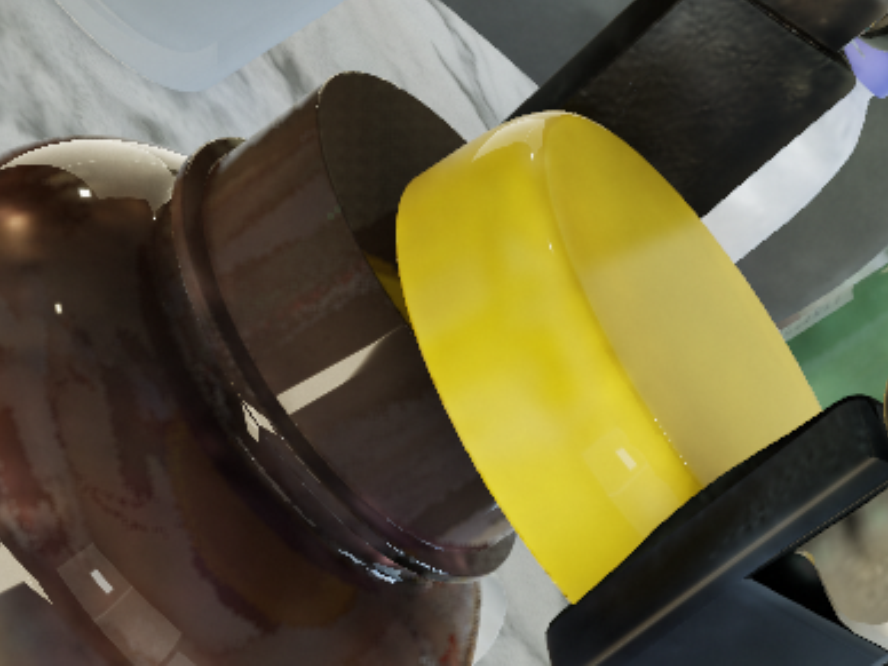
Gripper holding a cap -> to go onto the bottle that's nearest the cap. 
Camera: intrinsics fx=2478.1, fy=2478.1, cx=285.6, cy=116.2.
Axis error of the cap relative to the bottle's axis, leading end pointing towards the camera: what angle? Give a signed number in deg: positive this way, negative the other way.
1

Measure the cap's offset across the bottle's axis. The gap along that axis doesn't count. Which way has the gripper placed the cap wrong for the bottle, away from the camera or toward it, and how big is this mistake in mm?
Toward the camera, 18.1 mm.

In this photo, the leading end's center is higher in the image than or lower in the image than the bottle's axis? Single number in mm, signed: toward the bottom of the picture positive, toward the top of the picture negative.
18.8

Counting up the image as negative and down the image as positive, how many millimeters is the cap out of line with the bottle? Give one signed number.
+18.8 mm

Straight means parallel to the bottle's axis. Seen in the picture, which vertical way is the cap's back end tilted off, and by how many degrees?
Down, 2°

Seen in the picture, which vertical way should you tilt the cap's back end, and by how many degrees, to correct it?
Up, 2°
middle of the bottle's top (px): (475, 266)
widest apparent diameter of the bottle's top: 485 px
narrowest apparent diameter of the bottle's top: 164 px
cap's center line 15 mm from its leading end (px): (712, 350)
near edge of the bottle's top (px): (395, 309)
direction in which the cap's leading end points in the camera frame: [-0.77, 0.53, 0.36]
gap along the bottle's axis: 5.9 mm
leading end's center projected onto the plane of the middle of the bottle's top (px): (530, 461)
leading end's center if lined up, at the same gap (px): (520, 234)
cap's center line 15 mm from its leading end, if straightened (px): (708, 345)
